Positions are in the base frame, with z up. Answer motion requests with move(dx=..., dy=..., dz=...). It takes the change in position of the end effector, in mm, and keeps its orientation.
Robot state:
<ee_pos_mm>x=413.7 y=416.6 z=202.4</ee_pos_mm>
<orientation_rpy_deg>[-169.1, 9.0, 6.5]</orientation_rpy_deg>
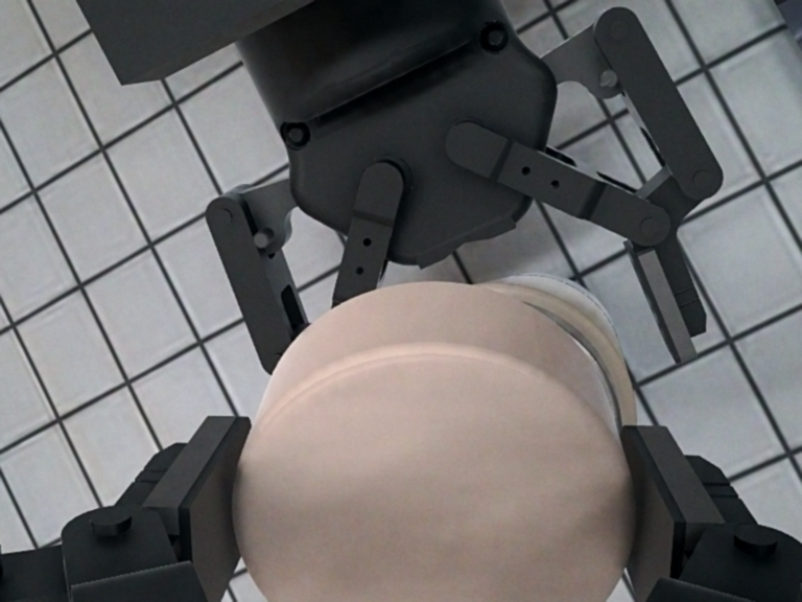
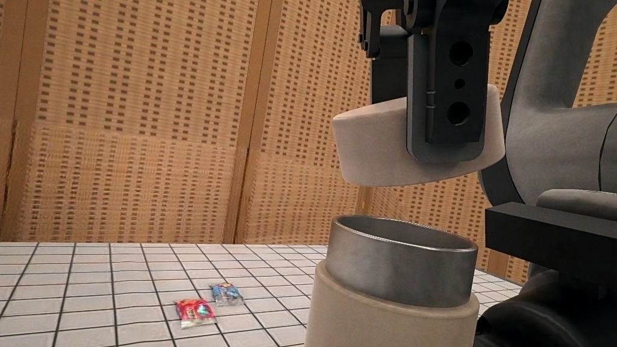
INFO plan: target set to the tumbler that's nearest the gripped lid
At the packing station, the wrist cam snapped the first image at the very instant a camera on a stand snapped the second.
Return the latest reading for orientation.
[-169.1, 9.0, 6.5]

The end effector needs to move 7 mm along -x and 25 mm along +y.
move(dx=-7.0, dy=25.0, dz=0.0)
